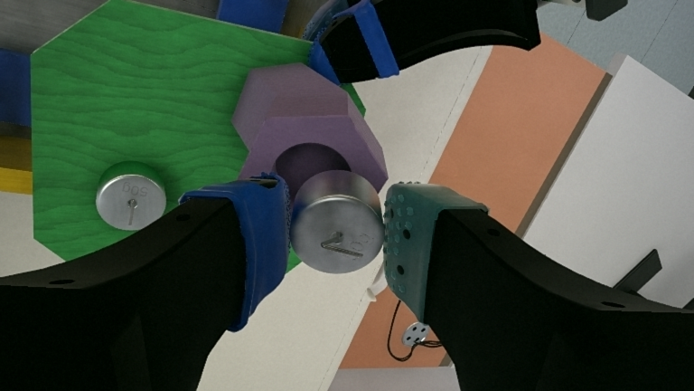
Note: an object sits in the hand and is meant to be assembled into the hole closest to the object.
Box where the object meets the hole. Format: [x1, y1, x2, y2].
[230, 70, 440, 280]
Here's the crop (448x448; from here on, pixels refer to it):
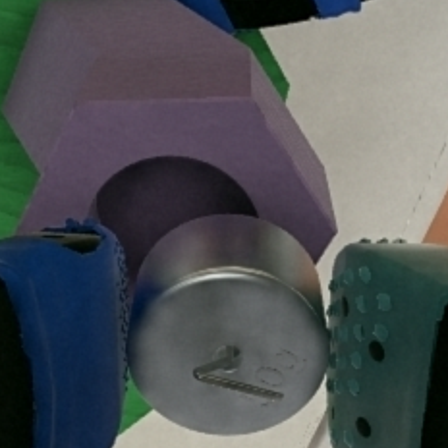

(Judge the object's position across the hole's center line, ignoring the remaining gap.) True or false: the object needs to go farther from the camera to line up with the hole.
False

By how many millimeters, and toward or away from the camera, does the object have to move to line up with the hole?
1.3 mm toward the camera.

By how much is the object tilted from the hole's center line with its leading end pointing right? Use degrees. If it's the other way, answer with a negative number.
-1
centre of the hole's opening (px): (173, 238)
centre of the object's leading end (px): (228, 294)
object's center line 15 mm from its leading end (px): (228, 359)
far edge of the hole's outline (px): (168, 314)
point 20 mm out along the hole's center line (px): (163, 308)
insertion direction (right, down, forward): [-0.01, -0.46, 0.89]
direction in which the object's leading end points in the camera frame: [-0.02, -0.49, 0.87]
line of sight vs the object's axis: 31°
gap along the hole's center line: 13.0 mm
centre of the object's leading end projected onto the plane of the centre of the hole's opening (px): (229, 251)
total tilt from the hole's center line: 2°
